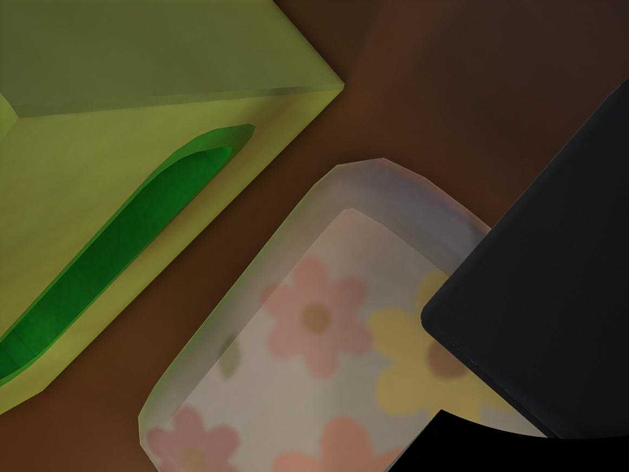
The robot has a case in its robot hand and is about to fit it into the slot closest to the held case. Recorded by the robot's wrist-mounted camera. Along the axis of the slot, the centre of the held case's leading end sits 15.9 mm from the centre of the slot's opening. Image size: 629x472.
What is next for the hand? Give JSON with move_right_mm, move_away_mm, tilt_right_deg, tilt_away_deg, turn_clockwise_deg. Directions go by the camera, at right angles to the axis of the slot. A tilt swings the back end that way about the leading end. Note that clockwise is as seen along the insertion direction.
{"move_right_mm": -16.5, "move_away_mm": 6.3, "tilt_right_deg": -8, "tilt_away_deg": 6, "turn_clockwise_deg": -6}

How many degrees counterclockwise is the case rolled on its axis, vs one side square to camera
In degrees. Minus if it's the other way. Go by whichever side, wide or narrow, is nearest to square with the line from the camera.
22.2

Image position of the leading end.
(239, 284)

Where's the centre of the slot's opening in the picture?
(88, 279)

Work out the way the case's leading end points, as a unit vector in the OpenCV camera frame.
[-0.75, -0.65, 0.11]

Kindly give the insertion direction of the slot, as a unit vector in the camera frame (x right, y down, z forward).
[-0.65, -0.76, 0.04]

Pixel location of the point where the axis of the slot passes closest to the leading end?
(155, 359)

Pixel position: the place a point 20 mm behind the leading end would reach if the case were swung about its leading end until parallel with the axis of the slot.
(328, 388)

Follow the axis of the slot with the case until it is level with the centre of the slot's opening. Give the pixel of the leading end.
(170, 202)
